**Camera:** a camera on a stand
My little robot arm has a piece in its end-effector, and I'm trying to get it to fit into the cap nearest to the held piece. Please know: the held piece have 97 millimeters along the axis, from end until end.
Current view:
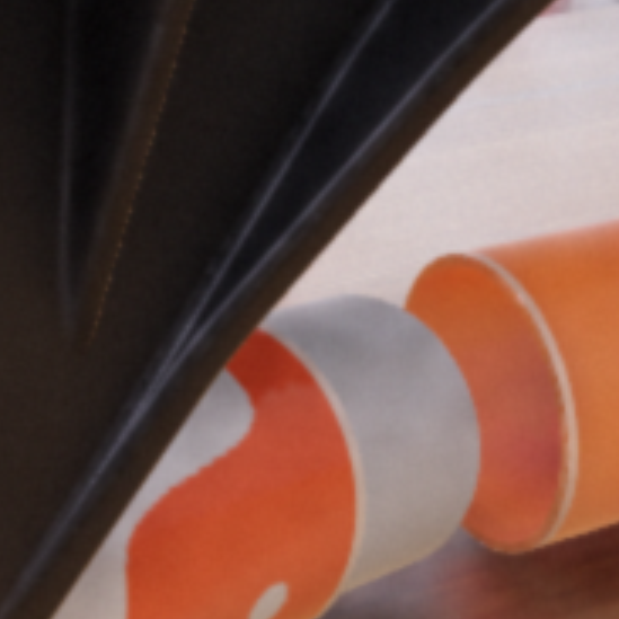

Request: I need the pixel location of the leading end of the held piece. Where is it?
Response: [364, 431]

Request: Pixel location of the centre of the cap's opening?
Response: [477, 404]

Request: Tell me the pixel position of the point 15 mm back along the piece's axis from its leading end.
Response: [255, 467]

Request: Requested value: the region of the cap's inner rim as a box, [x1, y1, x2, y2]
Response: [403, 264, 559, 544]

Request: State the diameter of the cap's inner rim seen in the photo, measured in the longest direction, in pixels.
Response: 286

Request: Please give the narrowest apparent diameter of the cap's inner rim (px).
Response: 145

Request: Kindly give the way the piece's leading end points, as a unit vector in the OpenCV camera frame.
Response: [0.60, -0.18, 0.78]

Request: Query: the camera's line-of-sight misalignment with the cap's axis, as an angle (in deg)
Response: 60

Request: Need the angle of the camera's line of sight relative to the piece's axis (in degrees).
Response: 38

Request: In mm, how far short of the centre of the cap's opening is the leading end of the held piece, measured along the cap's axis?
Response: 11.7 mm

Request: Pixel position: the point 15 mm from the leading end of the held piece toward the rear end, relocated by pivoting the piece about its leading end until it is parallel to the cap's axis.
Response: [209, 472]

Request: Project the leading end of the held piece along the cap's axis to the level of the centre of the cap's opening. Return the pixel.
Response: [477, 401]

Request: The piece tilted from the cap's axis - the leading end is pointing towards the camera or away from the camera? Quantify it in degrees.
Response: 25° away

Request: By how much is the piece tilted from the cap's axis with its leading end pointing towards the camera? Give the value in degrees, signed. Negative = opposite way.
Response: -25

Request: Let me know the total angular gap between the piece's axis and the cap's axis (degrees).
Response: 25
